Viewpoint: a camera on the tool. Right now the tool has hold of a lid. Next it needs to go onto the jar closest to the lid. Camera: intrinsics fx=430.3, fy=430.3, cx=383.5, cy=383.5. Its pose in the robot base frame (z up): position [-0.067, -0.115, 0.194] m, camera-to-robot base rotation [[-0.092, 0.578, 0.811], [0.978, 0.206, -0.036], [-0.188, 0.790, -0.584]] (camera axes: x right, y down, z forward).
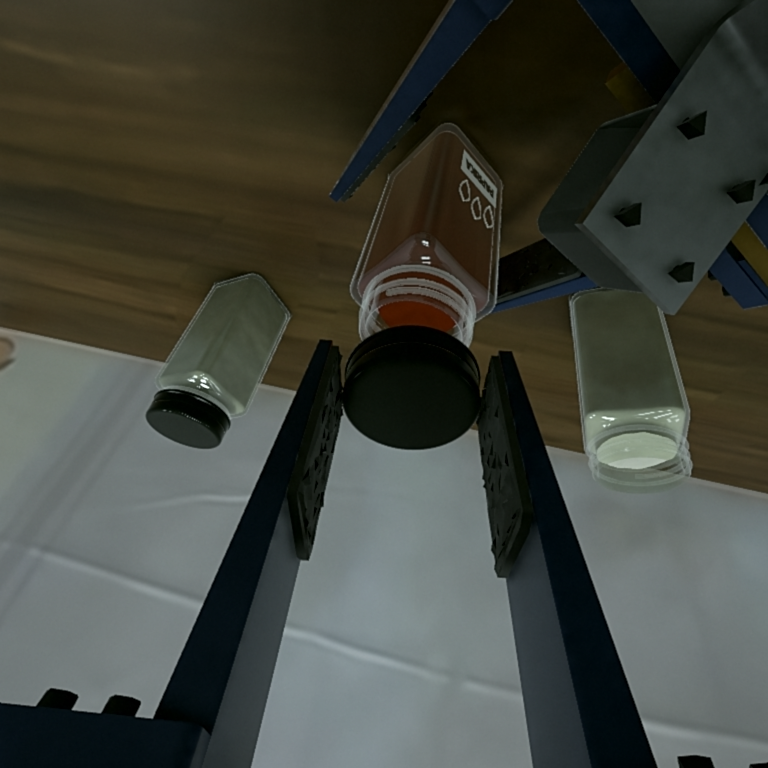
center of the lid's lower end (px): (411, 379)
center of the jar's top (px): (412, 339)
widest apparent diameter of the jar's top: 111 px
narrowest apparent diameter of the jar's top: 75 px
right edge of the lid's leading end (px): (478, 388)
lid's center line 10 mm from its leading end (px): (410, 402)
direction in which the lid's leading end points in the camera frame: [0.08, -0.68, 0.72]
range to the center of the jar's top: 14.0 cm
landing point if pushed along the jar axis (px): (418, 345)
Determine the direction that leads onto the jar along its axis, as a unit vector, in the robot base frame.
[0.00, 0.00, -1.00]
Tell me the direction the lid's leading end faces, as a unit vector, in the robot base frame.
[0.18, -0.09, -0.98]
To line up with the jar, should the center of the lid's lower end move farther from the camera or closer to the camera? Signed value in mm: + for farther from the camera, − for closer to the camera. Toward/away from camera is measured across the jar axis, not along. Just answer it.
-2.3
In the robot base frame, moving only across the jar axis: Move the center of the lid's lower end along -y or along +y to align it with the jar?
-y
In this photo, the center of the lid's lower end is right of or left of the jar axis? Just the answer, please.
right
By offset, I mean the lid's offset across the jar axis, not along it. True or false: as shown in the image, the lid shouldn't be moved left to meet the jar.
False
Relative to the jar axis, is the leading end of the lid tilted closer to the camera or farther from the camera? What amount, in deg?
farther, 11 degrees
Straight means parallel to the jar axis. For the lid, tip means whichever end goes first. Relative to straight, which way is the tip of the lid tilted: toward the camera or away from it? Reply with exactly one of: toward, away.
away
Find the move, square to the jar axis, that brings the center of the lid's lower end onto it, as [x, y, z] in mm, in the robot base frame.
[-2.2, -2.3, 0.0]
